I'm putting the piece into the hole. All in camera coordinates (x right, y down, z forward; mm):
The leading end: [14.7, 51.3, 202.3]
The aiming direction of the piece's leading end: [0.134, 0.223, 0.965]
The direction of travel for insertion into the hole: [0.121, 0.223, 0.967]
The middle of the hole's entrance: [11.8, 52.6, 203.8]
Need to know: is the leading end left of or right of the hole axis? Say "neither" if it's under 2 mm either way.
Right
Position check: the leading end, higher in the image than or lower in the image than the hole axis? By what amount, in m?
Higher, 0.001 m
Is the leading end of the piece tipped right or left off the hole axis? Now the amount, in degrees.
Right, 0.8 degrees
